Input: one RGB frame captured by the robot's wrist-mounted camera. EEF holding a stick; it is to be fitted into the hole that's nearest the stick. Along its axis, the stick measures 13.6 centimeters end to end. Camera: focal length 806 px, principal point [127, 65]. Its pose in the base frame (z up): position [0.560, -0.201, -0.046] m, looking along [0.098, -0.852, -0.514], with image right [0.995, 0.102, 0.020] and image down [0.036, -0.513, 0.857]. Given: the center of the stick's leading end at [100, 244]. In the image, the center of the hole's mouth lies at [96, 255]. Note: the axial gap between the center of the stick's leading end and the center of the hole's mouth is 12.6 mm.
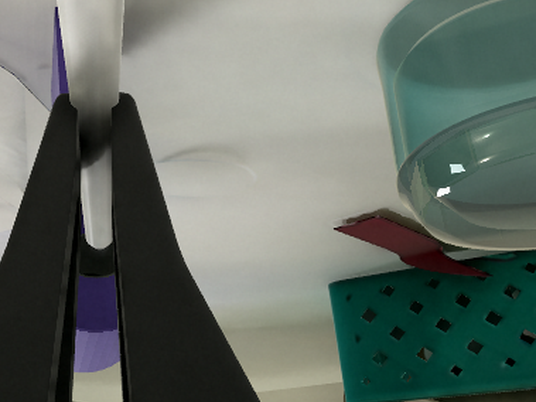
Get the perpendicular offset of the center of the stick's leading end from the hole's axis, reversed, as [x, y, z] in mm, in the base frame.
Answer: [0.1, 0.0, -1.8]
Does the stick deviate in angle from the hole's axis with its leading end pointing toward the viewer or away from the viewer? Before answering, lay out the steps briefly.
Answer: If it were straight, the stick would be seen about 19° from end-on
It's seen about 26° from end-on
Its back end leans 26 - 19 = 7° away from the viewer, so its leading end points toward the viewer
Final answer: toward
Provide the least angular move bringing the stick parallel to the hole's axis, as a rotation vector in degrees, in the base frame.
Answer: [7, 0, -5]
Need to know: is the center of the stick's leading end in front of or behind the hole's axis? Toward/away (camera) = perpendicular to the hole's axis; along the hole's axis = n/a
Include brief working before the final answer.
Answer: Leading end at [100, 244], hole at [96, 255]
Gap along the axis ≈ 12.6 mm
Pushed straight in, it lands at [95, 262]
Its miss has a component of 7.7 px toward the viewer
Scale that way ≈ 4.48 px/mm
Offset = 7.7 / 4.48 = 1.7 mm
Final answer: in front
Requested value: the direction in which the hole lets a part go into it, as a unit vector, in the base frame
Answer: [0.00, -1.00, 0.00]
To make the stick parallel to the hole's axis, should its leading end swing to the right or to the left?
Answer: left
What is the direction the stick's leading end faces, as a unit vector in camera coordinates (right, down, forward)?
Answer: [-0.01, 0.62, 0.79]
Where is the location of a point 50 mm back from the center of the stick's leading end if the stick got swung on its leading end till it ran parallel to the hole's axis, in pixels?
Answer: [124, 137]
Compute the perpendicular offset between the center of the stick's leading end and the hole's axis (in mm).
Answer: 1.8 mm
